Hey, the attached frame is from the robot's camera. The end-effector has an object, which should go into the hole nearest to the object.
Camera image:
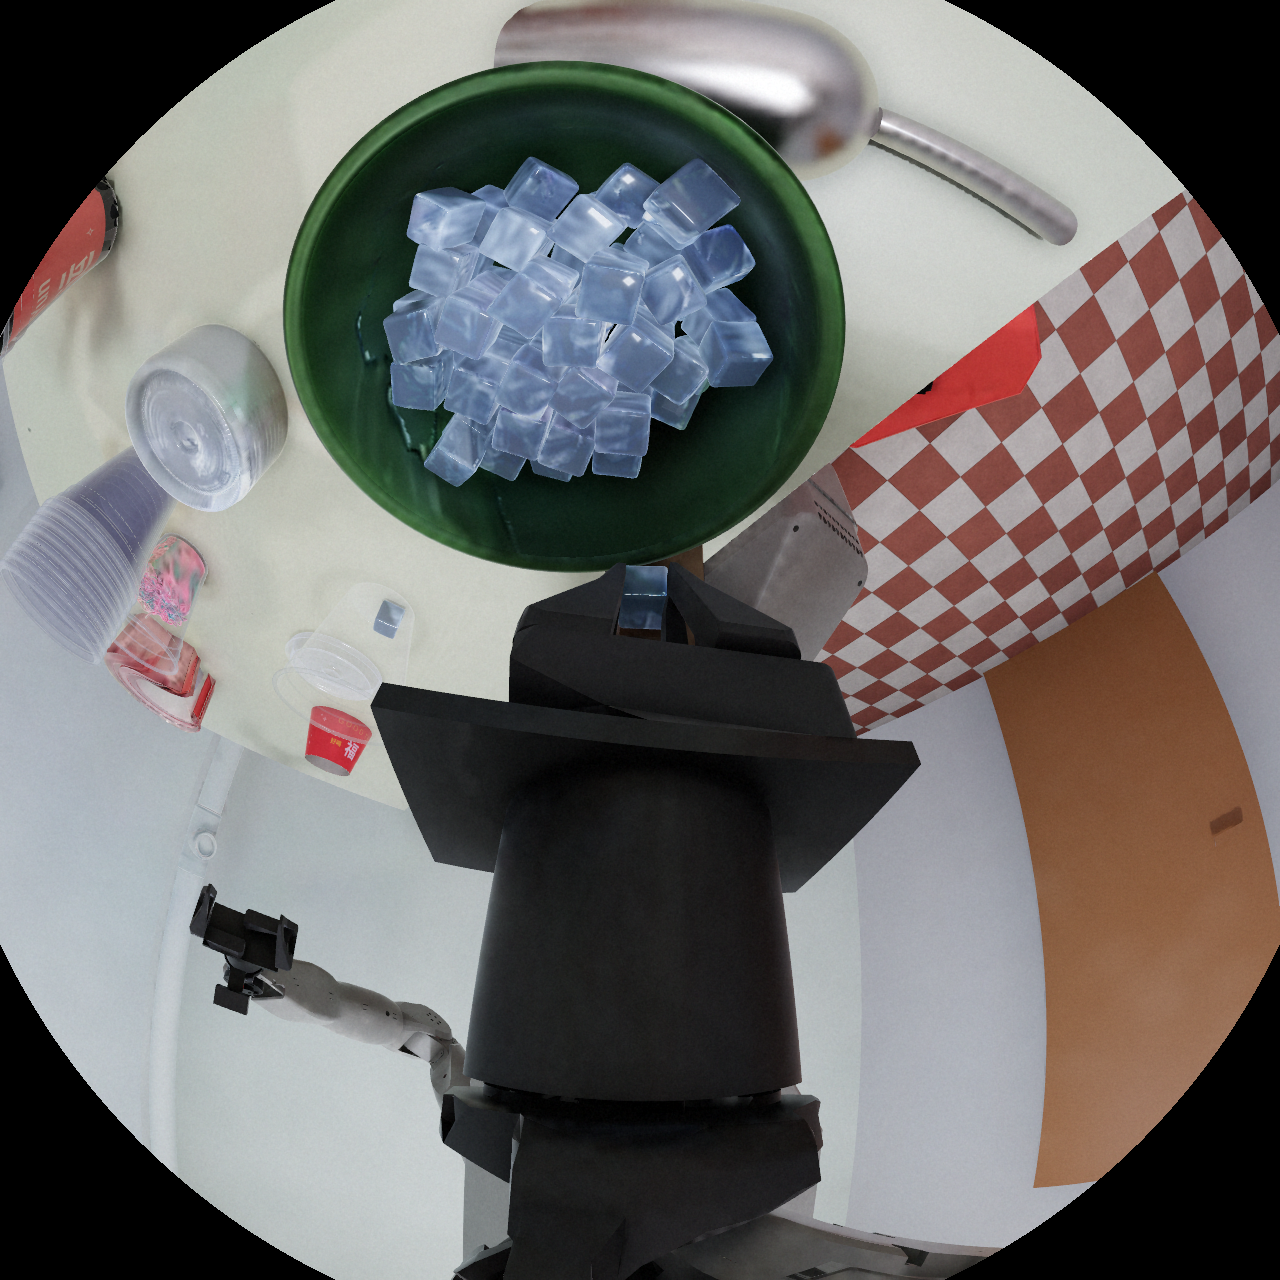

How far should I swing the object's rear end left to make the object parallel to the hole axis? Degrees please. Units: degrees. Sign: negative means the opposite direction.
-1.8

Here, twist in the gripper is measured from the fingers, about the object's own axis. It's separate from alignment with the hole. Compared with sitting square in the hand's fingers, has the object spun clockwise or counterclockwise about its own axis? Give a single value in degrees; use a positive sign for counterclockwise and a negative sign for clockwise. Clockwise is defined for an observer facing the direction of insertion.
-0.1

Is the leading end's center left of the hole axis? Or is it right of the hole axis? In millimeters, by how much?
0 mm

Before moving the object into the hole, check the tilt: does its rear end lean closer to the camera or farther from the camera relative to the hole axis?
Farther
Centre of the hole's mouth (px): (643, 616)
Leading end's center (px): (643, 614)
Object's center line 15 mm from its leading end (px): (643, 585)
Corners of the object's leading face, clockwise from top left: (621, 597), (667, 599), (667, 631), (618, 630)
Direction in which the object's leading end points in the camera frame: [0.00, 0.66, 0.75]
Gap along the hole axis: 2 mm
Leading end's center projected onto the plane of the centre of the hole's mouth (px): (643, 617)
